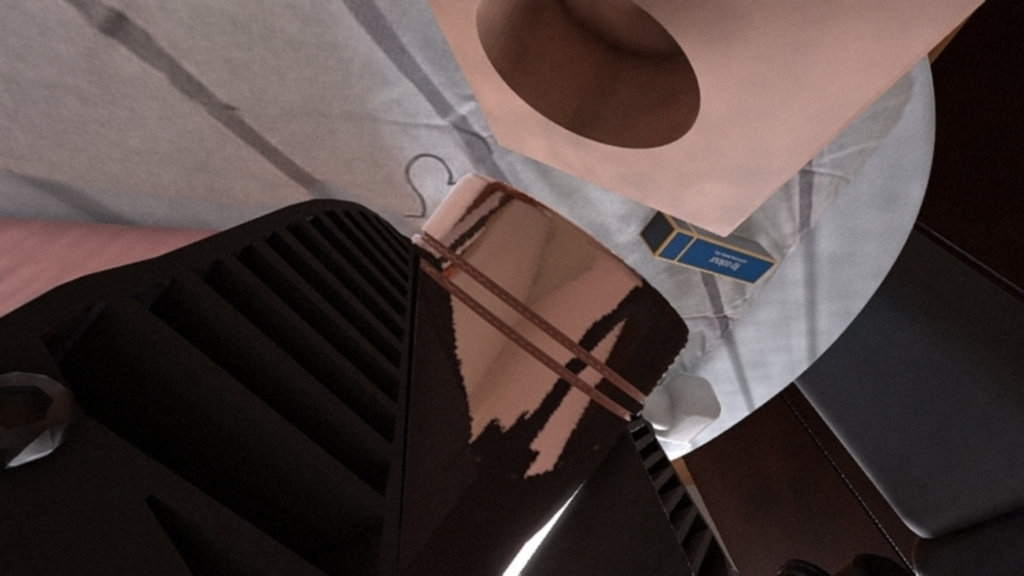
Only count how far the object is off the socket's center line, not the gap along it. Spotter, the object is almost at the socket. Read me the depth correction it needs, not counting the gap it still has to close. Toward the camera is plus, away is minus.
-11 mm
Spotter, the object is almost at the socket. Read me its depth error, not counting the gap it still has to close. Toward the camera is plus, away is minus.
+11 mm
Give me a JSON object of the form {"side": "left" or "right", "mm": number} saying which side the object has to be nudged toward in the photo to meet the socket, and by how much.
{"side": "left", "mm": 13}
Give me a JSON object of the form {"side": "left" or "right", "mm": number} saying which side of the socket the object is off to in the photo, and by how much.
{"side": "right", "mm": 13}
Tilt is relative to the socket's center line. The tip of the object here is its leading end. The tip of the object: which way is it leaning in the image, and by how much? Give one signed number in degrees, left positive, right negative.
-9°
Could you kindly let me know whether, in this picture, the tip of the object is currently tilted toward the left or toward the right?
The tip is tilted toward the right.
